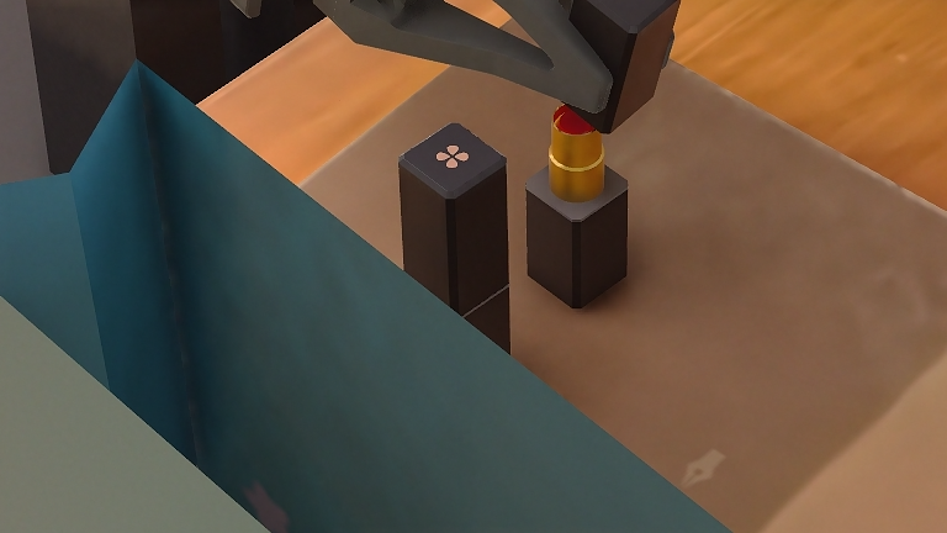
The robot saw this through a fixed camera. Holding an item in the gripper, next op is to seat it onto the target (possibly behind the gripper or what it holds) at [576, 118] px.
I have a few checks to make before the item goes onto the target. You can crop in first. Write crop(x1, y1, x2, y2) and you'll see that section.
crop(530, 0, 720, 190)
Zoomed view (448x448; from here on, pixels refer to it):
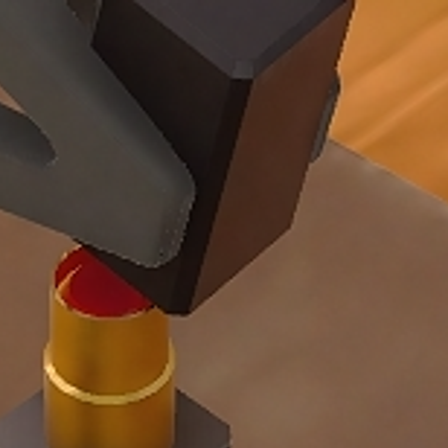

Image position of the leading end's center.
(168, 214)

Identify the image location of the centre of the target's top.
(109, 279)

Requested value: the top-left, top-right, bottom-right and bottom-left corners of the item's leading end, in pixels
(35, 210), (159, 107), (301, 219), (178, 324)

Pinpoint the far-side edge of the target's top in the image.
(109, 238)

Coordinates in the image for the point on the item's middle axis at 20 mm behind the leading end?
(198, 104)

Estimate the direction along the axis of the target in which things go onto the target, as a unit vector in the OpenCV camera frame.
[0.02, 0.69, 0.72]

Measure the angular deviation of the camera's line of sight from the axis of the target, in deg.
46

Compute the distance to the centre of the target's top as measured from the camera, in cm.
95.9 cm

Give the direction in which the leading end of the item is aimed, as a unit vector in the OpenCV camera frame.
[-0.13, 0.55, 0.82]

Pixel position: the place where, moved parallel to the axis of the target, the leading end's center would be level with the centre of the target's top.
(168, 271)

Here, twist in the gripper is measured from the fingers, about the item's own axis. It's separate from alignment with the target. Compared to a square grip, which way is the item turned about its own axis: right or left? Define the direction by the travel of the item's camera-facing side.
right

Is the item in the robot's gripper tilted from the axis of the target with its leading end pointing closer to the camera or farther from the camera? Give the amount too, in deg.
10° farther

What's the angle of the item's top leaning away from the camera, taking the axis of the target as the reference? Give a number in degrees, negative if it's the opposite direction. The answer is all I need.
-10

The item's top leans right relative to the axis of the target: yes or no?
yes

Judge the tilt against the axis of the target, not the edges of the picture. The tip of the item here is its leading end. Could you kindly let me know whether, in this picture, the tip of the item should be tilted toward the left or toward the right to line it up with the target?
The tip should be tilted toward the right.

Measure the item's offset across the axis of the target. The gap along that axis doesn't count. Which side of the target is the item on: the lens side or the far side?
the far side

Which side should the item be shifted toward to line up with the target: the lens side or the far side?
the lens side
